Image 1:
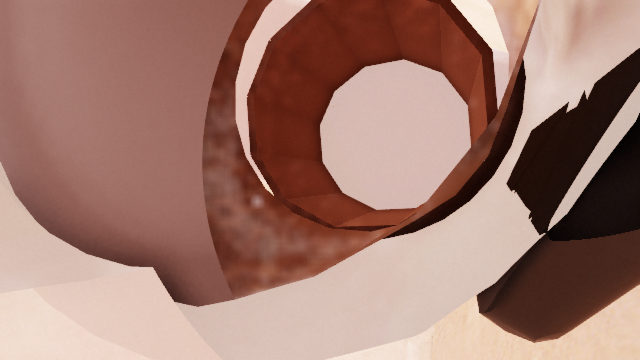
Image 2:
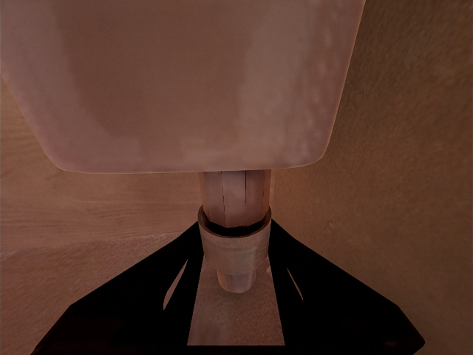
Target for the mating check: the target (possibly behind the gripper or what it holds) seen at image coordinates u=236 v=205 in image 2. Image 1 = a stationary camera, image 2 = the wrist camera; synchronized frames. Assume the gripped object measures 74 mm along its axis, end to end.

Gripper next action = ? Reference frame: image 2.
Swing the gripped object's rear end 2° toward the viewer, pivoting on its leading end. Move the gripped object 1 mm to the right and 2 mm away from the viewer. Then guide it straight on.
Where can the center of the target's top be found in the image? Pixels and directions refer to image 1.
(355, 108)
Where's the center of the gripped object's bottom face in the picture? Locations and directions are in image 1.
(351, 92)
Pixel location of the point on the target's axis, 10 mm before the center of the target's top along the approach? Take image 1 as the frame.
(335, 93)
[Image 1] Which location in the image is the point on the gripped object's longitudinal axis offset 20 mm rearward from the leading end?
(289, 49)
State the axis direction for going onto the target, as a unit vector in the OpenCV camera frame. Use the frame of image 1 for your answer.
[0.35, 0.00, 0.94]
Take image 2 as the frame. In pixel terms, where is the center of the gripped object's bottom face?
(234, 209)
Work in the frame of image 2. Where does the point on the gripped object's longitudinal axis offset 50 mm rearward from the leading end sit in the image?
(236, 260)
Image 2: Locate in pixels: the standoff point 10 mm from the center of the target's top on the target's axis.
(236, 218)
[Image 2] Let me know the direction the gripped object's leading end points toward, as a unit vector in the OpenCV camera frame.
[-0.02, -0.89, -0.46]
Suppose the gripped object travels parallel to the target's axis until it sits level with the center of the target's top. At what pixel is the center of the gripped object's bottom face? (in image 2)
(234, 207)
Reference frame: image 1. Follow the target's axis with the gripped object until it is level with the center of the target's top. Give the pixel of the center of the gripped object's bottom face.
(355, 95)
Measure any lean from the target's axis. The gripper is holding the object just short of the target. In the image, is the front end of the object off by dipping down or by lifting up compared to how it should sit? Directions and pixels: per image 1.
up
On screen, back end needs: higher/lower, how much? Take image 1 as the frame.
Higher, 2°
